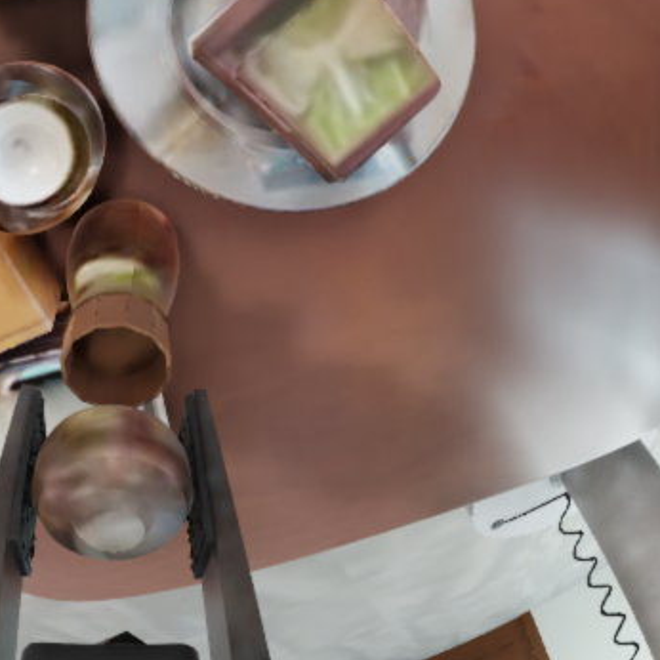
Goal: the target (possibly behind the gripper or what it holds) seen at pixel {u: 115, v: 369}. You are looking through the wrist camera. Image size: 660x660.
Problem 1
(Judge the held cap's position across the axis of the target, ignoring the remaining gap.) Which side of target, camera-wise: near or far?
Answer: Far.
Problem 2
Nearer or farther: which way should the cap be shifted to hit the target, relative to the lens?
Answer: Nearer
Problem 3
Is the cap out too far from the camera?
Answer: Yes
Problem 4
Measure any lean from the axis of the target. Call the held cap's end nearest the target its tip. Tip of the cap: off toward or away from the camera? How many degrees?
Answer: Away, 11.1°
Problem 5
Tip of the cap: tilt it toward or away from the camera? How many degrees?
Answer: Toward, 11.1°
